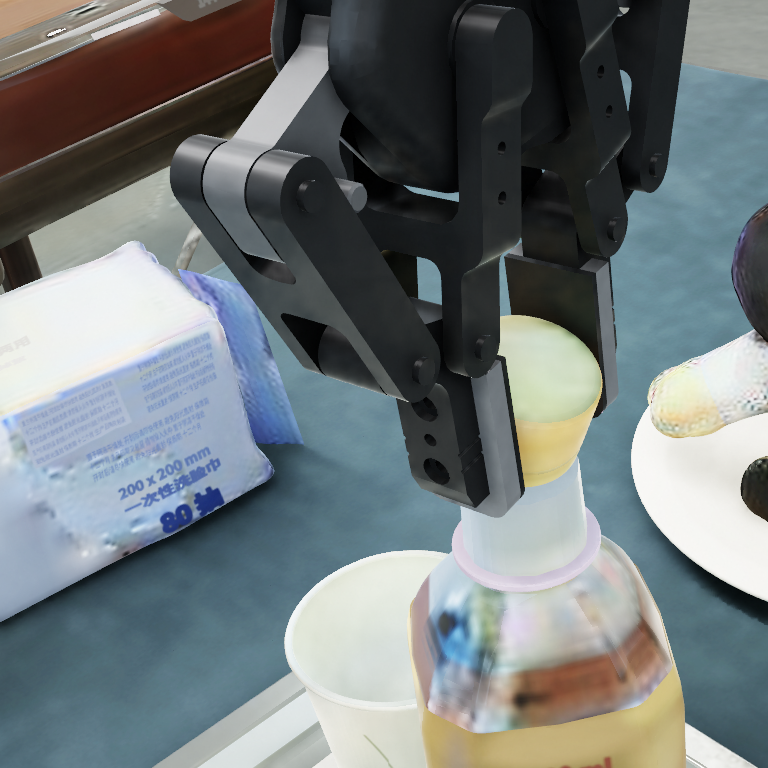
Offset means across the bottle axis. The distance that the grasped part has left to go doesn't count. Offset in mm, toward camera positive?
-2 mm
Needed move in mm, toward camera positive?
2 mm
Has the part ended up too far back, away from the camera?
Yes
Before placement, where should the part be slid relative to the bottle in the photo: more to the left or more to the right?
It should be slid more to the right.
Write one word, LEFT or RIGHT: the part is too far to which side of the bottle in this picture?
LEFT
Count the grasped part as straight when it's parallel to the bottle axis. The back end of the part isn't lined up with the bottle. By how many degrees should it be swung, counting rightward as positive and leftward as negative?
-17°
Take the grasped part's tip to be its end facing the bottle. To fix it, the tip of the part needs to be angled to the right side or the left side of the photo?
It needs to be angled to the right side.
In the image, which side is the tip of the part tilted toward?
Left
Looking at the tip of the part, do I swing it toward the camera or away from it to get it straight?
Toward
